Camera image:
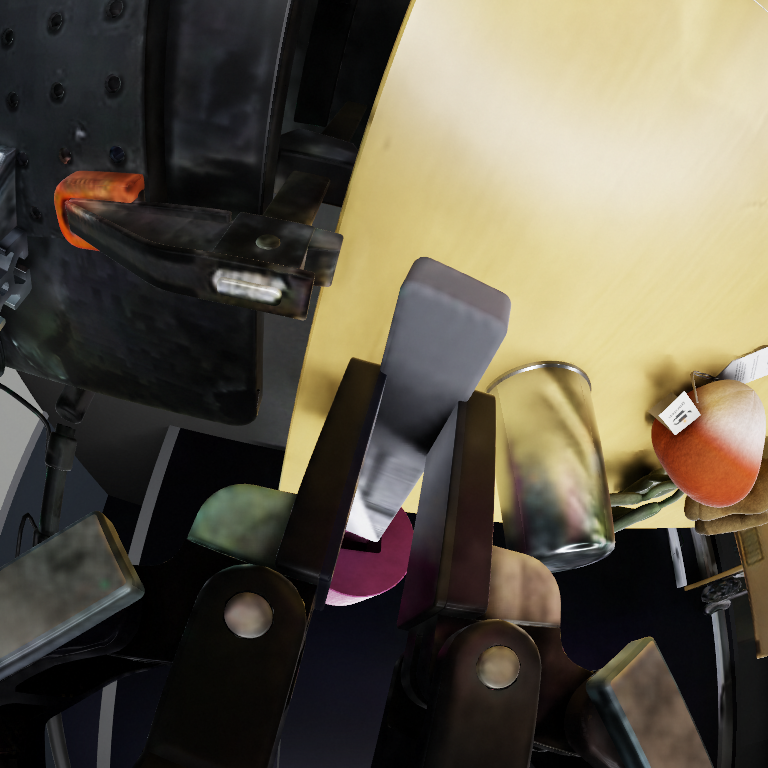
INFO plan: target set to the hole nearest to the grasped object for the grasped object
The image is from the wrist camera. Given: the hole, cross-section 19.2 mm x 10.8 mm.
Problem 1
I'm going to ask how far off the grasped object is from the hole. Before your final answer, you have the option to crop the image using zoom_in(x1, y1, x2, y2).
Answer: zoom_in(310, 450, 450, 590)
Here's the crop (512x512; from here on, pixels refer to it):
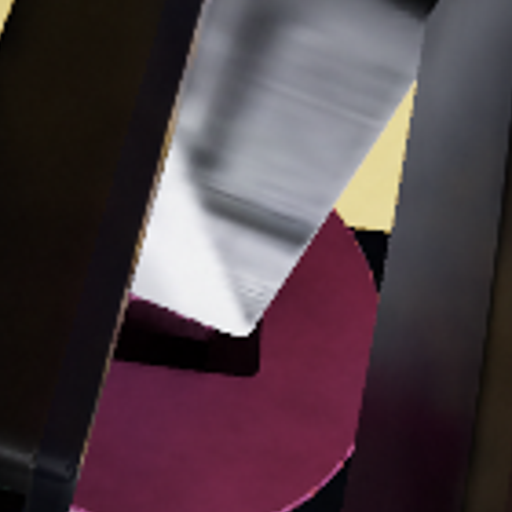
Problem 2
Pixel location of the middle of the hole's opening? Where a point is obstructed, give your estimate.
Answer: [177, 322]
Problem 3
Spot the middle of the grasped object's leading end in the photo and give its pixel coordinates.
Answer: [190, 284]
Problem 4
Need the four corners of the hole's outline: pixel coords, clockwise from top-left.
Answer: [96, 263], [264, 288], [258, 379], [87, 356]
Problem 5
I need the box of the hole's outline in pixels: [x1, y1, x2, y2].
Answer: [87, 263, 264, 379]
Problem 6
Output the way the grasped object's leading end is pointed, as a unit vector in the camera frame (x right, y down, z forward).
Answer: [-0.16, 0.57, 0.80]
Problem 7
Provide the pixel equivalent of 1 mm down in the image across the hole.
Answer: 8.6
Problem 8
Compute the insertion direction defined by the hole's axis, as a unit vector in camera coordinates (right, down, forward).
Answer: [-0.28, 0.58, 0.76]
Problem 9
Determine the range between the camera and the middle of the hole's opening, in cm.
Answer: 16.1 cm
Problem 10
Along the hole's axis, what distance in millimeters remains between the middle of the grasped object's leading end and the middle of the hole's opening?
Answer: 1.0 mm
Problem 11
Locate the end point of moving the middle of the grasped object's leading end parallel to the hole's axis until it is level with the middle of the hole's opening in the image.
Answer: [188, 287]
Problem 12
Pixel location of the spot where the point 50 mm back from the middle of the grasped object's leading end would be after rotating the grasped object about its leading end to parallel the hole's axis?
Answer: [336, 118]
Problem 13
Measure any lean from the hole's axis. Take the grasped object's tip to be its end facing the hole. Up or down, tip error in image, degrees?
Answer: Up 2.1°
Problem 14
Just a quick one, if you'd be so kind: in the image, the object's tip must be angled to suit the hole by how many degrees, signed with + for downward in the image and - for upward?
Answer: +2.1°
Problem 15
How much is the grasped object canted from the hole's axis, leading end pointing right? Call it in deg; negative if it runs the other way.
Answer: 7.1
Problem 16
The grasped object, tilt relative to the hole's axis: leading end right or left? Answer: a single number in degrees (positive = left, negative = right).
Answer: -7.1
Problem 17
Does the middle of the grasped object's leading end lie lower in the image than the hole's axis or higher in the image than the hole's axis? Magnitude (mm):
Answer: Higher, 4.2 mm
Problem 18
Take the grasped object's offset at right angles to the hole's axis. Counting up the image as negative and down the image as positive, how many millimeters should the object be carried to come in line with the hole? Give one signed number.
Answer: +4.2 mm
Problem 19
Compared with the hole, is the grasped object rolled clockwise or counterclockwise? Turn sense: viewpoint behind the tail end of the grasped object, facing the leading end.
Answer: Clockwise
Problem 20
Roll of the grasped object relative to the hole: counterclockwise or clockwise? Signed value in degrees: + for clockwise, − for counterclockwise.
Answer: 15.6
